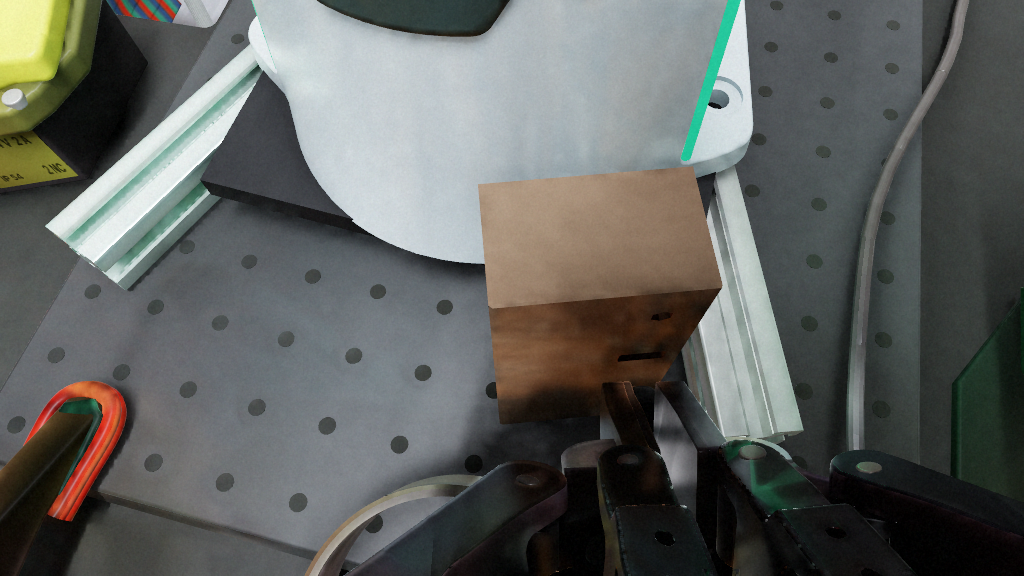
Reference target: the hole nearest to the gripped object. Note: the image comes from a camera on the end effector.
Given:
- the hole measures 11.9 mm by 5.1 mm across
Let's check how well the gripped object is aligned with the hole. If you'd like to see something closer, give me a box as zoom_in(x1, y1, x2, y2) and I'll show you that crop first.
zoom_in(590, 320, 690, 420)
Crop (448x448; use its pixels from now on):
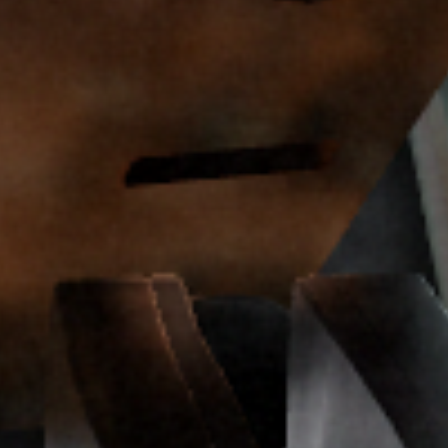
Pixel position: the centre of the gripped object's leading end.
x=223, y=293
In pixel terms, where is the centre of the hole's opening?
x=230, y=163
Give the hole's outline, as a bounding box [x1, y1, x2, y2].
[120, 139, 342, 187]
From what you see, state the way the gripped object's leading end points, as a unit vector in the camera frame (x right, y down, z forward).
[0.00, -0.99, 0.15]
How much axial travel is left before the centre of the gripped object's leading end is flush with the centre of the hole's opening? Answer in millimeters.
7.0 mm
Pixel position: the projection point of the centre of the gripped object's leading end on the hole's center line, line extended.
x=252, y=282
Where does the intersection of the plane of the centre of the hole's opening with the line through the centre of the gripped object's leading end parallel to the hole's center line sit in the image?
x=202, y=176
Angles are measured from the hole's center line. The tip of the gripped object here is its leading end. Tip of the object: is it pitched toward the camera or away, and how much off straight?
Toward, 15°
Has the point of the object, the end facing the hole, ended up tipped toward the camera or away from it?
Toward the camera
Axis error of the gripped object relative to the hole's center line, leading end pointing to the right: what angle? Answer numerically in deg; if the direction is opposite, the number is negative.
9
